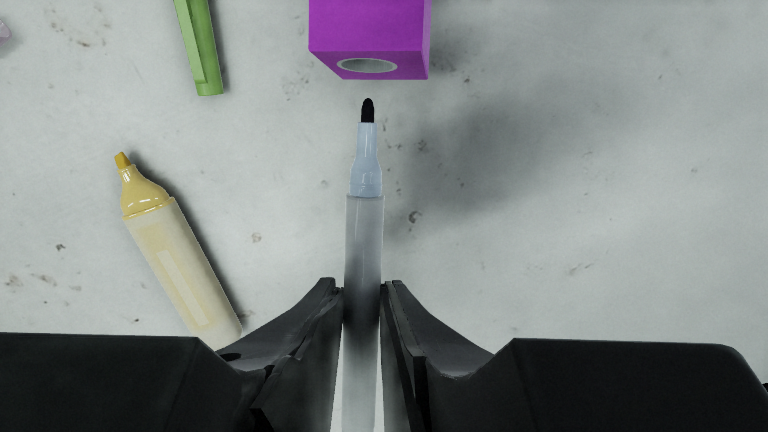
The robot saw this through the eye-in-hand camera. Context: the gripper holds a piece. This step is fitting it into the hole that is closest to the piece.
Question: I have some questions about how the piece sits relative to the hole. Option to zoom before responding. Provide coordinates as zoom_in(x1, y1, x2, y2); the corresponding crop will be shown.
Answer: zoom_in(260, 20, 470, 230)
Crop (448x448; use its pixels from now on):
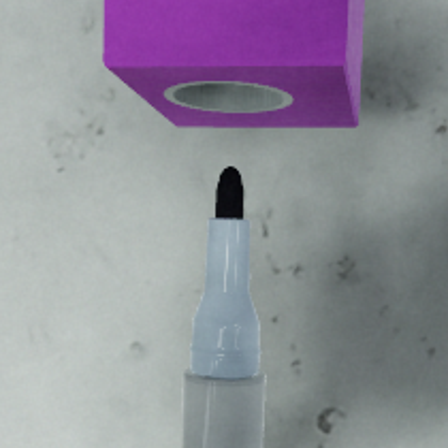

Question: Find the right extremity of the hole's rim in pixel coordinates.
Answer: [284, 100]

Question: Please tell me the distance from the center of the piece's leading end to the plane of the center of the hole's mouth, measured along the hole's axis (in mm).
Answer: 9.2

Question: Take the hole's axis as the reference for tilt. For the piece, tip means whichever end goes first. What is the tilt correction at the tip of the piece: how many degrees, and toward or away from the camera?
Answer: 6.6° away from the camera

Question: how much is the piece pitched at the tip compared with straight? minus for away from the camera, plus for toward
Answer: +6.6°

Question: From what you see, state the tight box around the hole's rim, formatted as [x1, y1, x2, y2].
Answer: [172, 83, 284, 110]

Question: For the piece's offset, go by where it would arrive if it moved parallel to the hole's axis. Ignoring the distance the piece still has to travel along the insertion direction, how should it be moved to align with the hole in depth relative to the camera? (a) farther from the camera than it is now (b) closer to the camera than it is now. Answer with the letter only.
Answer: b

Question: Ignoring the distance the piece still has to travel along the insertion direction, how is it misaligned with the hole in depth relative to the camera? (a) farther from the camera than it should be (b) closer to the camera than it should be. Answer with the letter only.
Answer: a

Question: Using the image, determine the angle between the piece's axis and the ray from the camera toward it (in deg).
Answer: 87.7

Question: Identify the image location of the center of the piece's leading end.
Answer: [230, 166]

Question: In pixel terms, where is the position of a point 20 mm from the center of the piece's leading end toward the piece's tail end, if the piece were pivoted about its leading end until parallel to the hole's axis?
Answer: [227, 302]

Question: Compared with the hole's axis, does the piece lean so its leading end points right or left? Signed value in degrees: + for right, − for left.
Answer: 0.2

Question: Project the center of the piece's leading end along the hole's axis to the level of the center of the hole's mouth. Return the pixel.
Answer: [232, 102]

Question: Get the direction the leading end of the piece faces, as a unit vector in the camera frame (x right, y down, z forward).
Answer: [0.04, -0.97, -0.24]

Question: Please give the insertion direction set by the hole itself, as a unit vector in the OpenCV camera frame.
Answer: [0.03, -0.99, -0.13]

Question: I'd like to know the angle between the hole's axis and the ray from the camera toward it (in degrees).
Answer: 77.0

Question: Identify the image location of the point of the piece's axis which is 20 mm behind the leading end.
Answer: [226, 301]

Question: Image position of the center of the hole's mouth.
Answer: [228, 97]
